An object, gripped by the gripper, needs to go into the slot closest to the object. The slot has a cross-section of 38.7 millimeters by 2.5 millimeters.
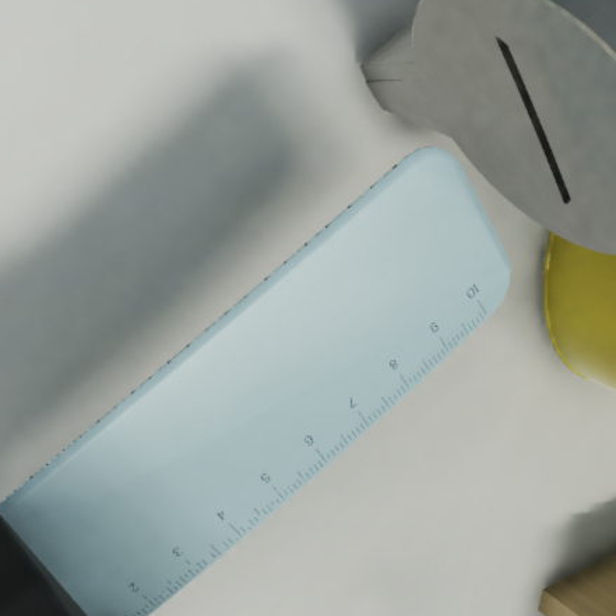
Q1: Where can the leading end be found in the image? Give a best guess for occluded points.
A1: (485, 211)
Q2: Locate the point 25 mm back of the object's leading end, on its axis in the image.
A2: (385, 303)
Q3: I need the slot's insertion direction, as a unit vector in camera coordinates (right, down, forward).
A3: [0.75, -0.64, 0.18]
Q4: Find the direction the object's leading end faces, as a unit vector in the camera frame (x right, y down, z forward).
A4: [0.76, -0.64, 0.11]
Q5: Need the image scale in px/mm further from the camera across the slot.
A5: 2.8
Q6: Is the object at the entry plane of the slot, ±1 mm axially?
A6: no
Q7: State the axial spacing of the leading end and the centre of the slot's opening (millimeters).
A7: 17.9
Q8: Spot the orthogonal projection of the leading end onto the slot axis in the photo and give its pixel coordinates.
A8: (475, 186)
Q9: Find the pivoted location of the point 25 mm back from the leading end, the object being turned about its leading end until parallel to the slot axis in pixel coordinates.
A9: (389, 304)
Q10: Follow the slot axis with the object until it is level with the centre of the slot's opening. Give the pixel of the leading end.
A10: (546, 150)
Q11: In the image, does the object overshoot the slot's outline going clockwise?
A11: No.
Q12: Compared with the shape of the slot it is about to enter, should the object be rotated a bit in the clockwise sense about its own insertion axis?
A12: Yes
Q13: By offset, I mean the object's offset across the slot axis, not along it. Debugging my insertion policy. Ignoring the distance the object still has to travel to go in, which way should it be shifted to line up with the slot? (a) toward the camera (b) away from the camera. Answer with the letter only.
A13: a
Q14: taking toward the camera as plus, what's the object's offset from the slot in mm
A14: -4.0 mm
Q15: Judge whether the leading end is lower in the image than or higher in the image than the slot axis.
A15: lower
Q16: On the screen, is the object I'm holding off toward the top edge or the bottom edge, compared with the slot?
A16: bottom
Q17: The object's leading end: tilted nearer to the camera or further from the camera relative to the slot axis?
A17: nearer
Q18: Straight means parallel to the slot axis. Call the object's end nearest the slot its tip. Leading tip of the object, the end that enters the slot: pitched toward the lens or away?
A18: Toward the lens
